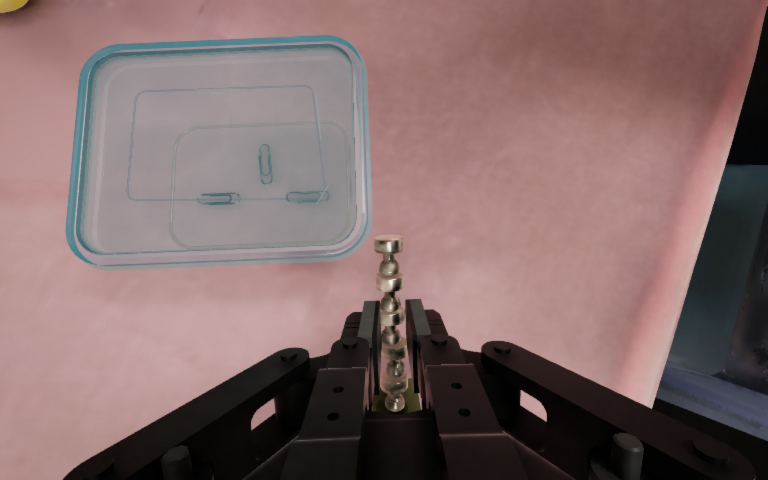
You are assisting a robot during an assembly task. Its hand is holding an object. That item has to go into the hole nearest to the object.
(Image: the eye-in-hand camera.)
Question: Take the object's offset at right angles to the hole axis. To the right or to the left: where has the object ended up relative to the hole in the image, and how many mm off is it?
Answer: To the right, 2 mm
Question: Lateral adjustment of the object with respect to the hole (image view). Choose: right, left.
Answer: Left
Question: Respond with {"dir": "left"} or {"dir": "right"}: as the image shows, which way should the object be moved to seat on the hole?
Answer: {"dir": "left"}
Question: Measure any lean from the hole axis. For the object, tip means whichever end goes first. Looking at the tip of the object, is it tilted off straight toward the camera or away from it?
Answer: Toward
